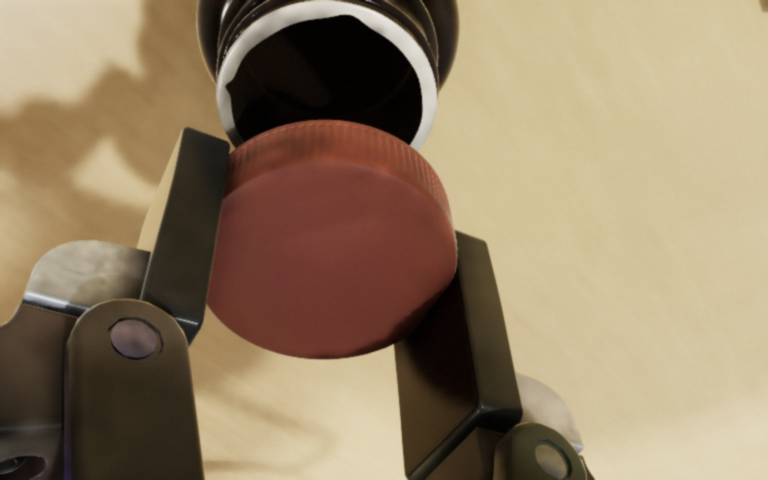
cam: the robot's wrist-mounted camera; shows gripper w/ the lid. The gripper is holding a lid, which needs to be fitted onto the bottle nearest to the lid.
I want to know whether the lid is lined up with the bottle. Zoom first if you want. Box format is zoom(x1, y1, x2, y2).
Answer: zoom(90, 0, 550, 460)
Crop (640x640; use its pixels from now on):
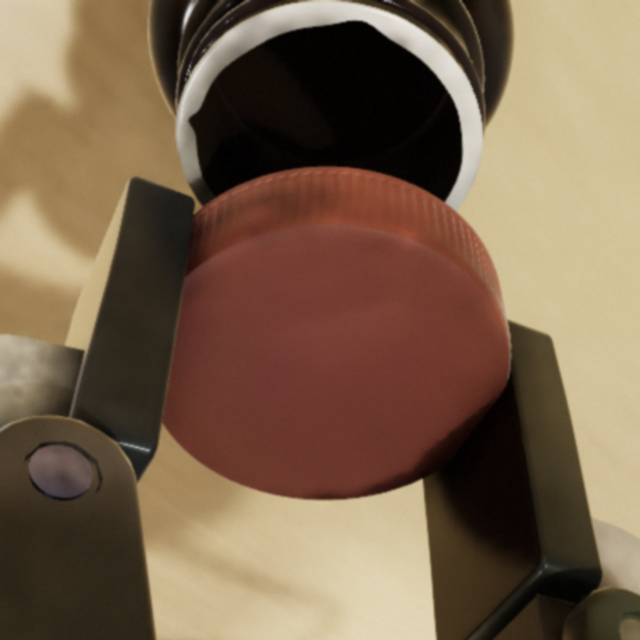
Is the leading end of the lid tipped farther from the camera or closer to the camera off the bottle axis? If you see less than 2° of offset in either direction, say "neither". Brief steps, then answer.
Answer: Leading end at (328, 317)
10 mm back along its center line: (329, 373)
If it were straight, that would be at (326, 377)
The difference has a component of 3.8 px closer to the camera
At about 6.44 px/mm, that's 3.8 / 6.44 = 0.6 mm
Its back end leans asin(0.6 / 10) = 3° that way, so its leading end points farther from the camera
=> Farther
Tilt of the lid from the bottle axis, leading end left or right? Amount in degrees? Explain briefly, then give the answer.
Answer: Leading end at (328, 317)
10 mm back along its center line: (329, 373)
If it were straight, that would be at (326, 377)
The difference has a component of 2.3 px right
At about 9.04 px/mm, that's 2.3 / 9.04 = 0.3 mm
Its back end leans asin(0.3 / 10) = 2° that way, so its leading end points left
=> 2° left
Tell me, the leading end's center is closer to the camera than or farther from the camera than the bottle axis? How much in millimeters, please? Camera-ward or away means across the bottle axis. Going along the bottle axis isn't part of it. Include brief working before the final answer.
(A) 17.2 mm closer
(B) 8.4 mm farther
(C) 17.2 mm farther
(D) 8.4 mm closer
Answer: Leading end at (328, 317), bottle at (330, 148)
Gap along the axis ≈ 9.7 mm
Pushed straight on, it lands at (329, 266)
Its miss has a component of 117.6 px farther from the camera
Scale that way ≈ 6.85 px/mm
Offset = 117.6 / 6.85 = 17.2 mm
=> C
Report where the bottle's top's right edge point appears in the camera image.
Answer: (483, 154)
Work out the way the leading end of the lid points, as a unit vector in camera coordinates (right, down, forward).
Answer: [-0.07, -0.63, 0.78]
